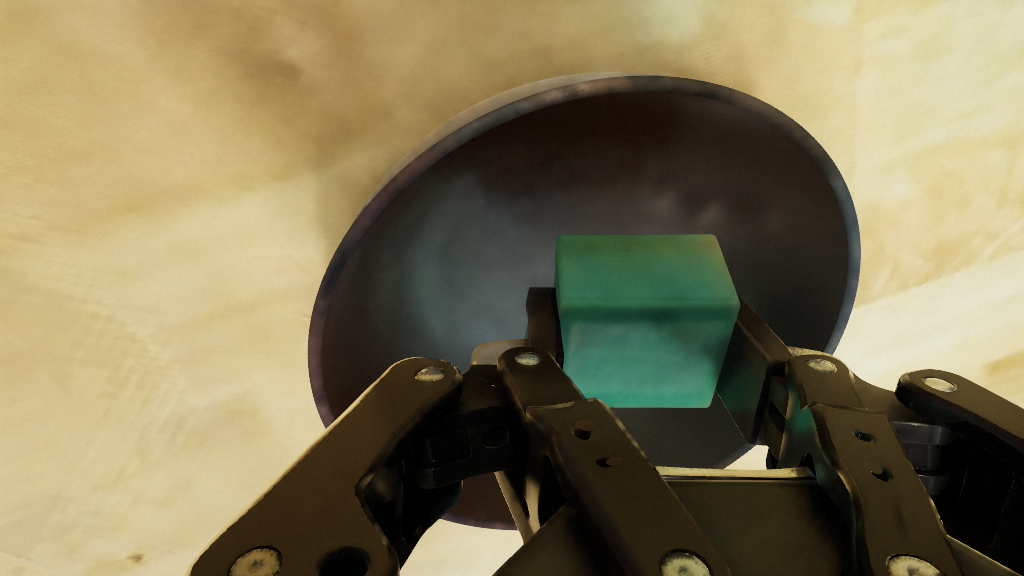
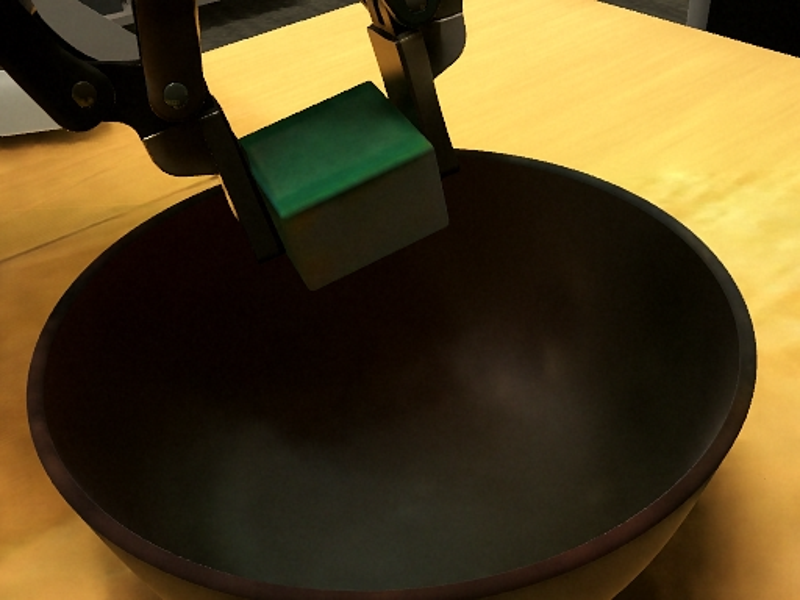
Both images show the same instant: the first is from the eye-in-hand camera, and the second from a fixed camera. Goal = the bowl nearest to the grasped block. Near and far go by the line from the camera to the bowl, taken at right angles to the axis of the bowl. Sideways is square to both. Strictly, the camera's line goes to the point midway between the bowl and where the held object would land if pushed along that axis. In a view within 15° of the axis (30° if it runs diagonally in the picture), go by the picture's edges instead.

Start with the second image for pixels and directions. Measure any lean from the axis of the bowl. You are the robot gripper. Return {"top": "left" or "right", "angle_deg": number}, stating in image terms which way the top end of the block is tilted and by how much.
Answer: {"top": "left", "angle_deg": 9}
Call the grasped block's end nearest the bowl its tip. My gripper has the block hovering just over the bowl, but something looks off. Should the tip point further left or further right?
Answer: Further left.
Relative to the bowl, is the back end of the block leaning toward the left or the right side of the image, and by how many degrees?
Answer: Toward the left side, 9 degrees
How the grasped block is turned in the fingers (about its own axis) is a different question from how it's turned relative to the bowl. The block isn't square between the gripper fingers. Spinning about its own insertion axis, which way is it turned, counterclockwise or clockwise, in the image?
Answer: counterclockwise
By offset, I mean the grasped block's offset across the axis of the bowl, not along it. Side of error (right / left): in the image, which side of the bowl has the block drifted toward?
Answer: Left
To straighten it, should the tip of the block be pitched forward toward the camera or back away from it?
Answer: The tip should be pitched forward toward the camera.
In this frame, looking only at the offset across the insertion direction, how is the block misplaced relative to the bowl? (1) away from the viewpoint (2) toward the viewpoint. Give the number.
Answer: 1
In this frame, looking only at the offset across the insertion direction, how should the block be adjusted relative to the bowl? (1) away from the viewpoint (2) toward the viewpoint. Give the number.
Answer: 2
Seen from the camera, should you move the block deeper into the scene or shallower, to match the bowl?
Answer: Shallower
